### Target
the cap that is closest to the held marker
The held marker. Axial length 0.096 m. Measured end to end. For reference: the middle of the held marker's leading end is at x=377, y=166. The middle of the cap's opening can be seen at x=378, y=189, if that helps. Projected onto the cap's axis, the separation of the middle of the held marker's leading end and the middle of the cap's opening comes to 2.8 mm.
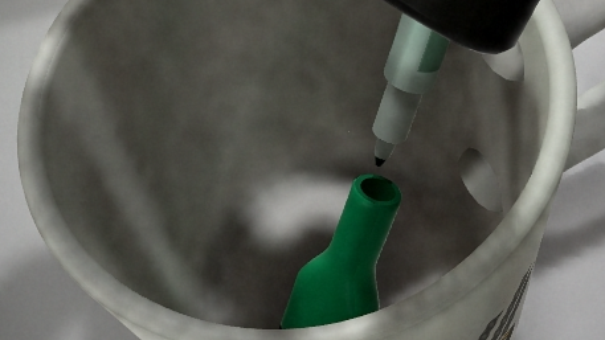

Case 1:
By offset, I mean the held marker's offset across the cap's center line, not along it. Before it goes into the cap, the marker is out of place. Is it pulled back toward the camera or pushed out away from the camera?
Pushed out
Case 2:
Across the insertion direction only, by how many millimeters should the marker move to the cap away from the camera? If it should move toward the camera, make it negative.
-4 mm
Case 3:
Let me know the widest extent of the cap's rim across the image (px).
37 px
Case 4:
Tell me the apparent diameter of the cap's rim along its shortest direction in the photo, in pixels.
21 px
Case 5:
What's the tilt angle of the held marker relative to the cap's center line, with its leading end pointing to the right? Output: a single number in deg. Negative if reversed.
+1
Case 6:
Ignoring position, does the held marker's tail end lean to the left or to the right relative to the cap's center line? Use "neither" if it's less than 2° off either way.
neither
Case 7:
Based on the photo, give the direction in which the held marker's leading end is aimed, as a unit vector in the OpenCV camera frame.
[-0.26, 0.77, 0.57]
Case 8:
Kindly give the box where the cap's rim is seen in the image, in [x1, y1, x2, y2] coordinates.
[360, 177, 395, 201]
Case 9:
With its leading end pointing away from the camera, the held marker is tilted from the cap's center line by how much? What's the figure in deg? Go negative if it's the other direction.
+1
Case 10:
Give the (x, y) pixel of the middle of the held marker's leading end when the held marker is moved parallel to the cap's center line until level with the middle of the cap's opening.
x=373, y=177
